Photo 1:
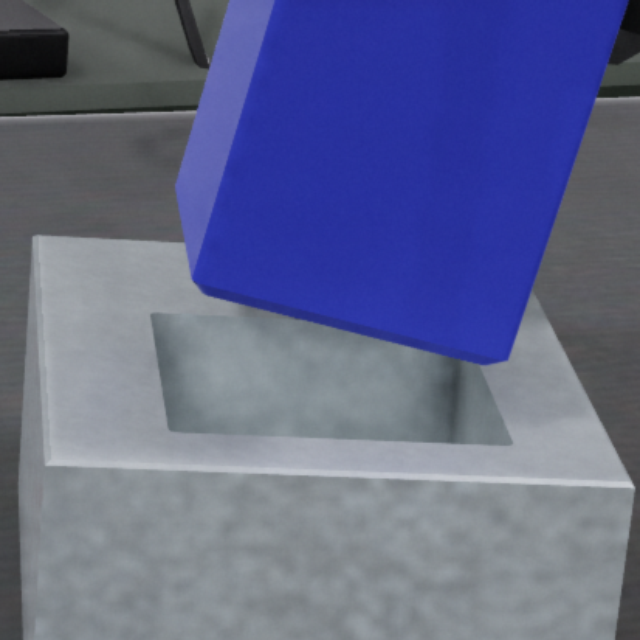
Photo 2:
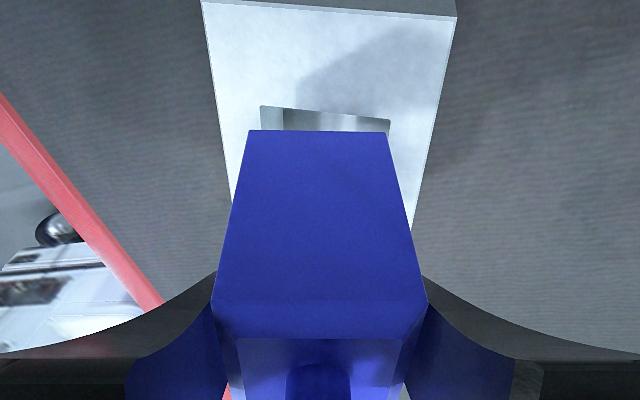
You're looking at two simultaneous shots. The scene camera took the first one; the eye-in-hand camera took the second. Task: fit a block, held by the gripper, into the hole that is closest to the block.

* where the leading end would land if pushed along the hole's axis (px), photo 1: (323, 370)

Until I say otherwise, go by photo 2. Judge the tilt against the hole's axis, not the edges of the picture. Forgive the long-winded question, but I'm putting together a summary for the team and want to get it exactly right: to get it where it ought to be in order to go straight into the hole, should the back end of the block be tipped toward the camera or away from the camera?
Away

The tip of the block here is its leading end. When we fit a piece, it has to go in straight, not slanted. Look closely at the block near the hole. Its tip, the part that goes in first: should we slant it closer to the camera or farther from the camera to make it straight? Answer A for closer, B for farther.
A
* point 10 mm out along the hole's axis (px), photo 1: (330, 311)
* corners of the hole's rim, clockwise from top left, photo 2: (259, 104), (391, 119), (377, 219), (267, 203)

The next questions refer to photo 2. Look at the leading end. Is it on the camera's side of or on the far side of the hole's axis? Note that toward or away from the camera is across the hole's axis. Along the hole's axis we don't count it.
camera's side

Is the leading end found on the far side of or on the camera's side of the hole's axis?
camera's side
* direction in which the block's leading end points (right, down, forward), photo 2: [-0.01, -0.65, 0.76]
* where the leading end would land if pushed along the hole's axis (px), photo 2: (322, 161)

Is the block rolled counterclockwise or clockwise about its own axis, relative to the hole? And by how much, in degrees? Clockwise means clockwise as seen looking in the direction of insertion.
clockwise, 1 degree

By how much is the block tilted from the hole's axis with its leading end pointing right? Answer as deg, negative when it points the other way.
-11

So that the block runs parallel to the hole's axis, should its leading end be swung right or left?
right
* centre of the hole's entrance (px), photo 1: (324, 376)
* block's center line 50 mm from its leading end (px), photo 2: (317, 292)
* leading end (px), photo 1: (332, 282)
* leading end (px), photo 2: (316, 182)
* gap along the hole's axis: 13.5 mm
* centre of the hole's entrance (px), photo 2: (322, 166)
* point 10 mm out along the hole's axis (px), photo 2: (317, 181)
